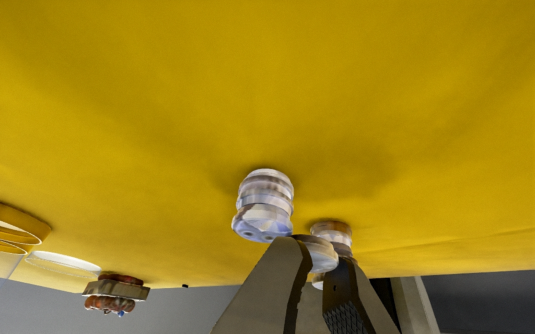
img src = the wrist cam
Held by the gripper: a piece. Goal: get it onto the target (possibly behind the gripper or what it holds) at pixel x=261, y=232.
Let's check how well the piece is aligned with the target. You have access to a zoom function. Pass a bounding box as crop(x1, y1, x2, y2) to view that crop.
crop(190, 74, 450, 334)
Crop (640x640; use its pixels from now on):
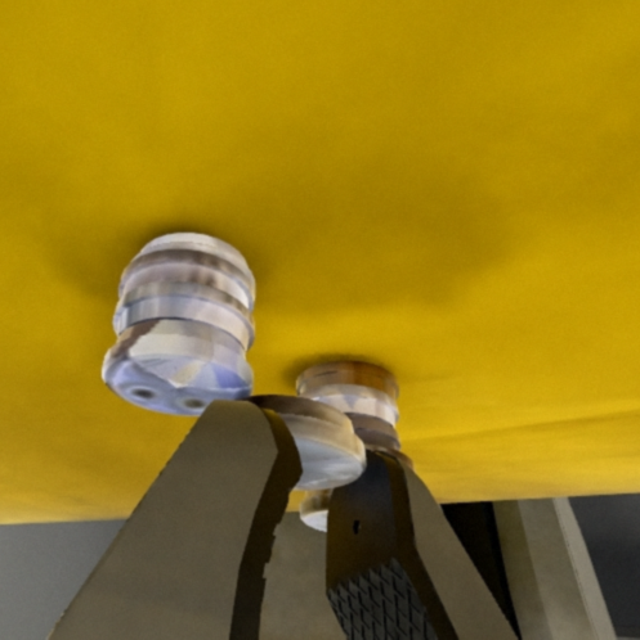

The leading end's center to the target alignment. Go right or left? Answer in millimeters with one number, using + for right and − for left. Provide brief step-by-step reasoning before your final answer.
Leading end at (281, 425), target at (176, 388)
Gap along the axis ≈ 2.7 mm
Pushed straight on, it lands at (281, 409)
Its miss has a component of 106.5 px right
Scale that way ≈ 5.87 px/mm
Offset = 106.5 / 5.87 = 18.1 mm
Final answer: -18.1

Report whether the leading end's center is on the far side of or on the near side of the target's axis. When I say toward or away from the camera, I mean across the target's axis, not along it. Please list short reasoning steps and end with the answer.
Leading end at (281, 425), target at (176, 388)
Gap along the axis ≈ 2.7 mm
Pushed straight on, it lands at (281, 409)
Its miss has a component of 10.3 px to the far side
Scale that way ≈ 2.4 px/mm
Offset = 10.3 / 2.4 = 4.3 mm
Final answer: far side
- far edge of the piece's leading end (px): (274, 450)
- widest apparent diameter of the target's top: 153 px
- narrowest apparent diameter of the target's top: 64 px
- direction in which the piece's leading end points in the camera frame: [0.12, -0.72, 0.68]
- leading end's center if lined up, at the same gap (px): (173, 404)
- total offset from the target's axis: 18.6 mm
